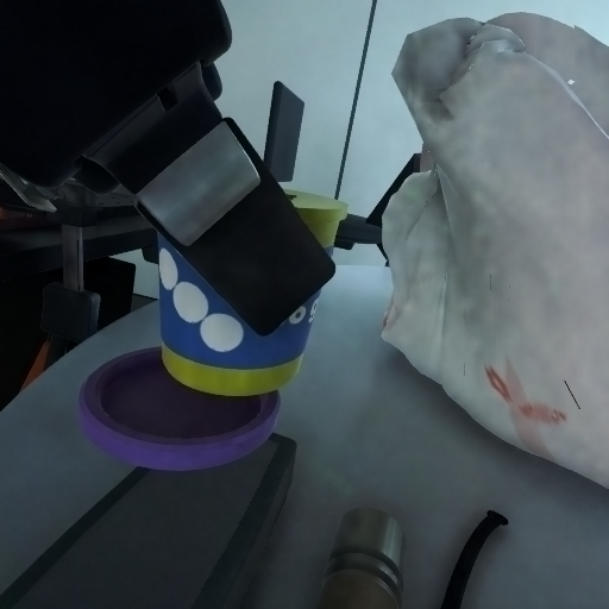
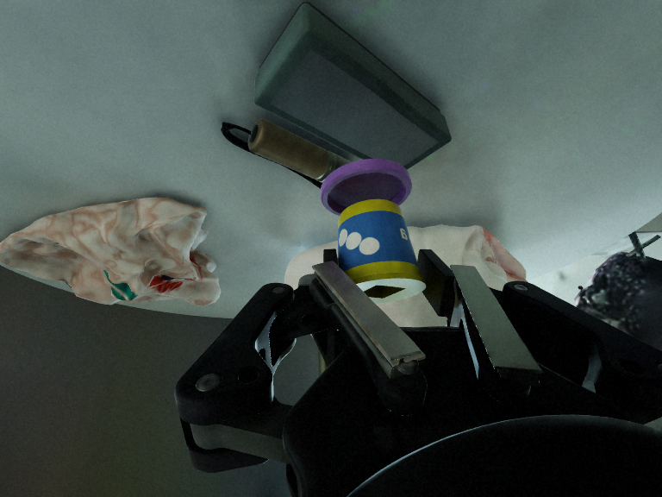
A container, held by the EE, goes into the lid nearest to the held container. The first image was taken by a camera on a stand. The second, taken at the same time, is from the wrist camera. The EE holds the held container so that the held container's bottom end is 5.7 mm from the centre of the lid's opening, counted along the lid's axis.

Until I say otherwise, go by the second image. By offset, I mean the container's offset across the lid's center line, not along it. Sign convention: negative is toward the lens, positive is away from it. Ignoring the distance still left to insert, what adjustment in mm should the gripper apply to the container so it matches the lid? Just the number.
-13.2

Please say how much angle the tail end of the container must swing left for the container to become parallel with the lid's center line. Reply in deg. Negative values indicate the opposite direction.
1
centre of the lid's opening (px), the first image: (185, 386)
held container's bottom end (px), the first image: (232, 360)
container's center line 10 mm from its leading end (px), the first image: (235, 328)
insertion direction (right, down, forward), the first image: [-0.17, 0.93, 0.32]
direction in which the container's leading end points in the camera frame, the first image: [-0.13, 0.93, 0.33]
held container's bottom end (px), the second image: (369, 216)
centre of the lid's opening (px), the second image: (365, 196)
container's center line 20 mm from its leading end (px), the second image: (373, 246)
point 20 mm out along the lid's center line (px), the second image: (369, 228)
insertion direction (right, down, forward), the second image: [-0.06, -0.92, 0.38]
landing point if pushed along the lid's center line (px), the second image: (368, 208)
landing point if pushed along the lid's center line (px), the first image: (230, 378)

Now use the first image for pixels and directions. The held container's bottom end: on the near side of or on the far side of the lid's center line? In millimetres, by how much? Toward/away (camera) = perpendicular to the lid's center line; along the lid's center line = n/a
far side, 5.8 mm
